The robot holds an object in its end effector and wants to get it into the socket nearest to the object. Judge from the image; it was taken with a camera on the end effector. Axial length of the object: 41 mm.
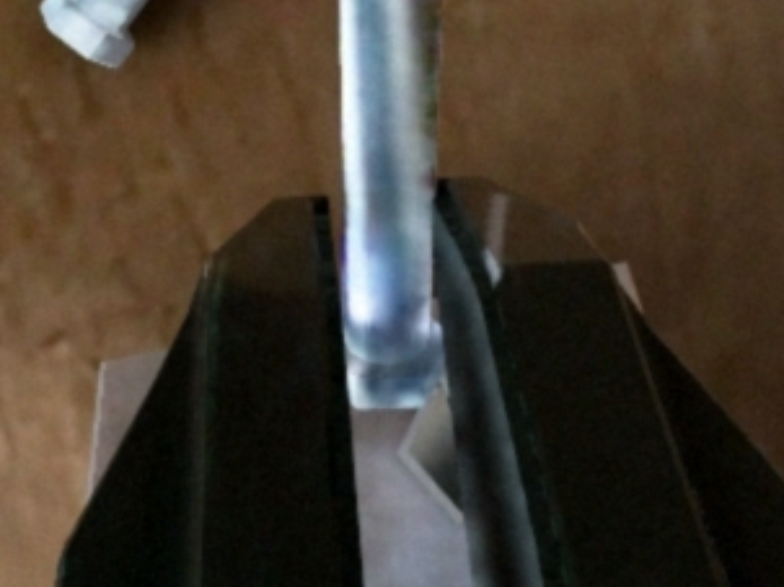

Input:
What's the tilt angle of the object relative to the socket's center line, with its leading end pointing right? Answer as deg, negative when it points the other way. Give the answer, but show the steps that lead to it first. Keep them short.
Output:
Leading end at (385, 371)
30 mm back along its center line: (392, 79)
If it were straight, that would be at (309, 122)
The difference has a component of 91.3 px right
At about 13.32 px/mm, that's 91.3 / 13.32 = 6.9 mm
Its back end leans asin(6.9 / 30) = 13° that way, so its leading end points left
Answer: -13

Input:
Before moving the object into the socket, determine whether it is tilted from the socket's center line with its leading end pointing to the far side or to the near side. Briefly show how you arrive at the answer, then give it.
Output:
If it were straight, the object would be seen about 39° from end-on
It's seen about 47° from end-on
Its back end leans 47 - 39 = 8° to the far side, so its leading end points to the near side
Answer: near side

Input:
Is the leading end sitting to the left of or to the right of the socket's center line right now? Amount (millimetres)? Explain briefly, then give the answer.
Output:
Leading end at (385, 371), socket at (495, 435)
Gap along the axis ≈ 12.4 mm
Pushed straight in, it lands at (409, 449)
Its miss has a component of 86.3 px left
Scale that way ≈ 10.41 px/mm
Offset = 86.3 / 10.41 = 8.3 mm
Answer: 8.3 mm left
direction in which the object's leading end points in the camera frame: [-0.02, 0.82, 0.57]
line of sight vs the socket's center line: 35 deg
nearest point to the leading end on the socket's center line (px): (477, 355)
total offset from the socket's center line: 8.3 mm
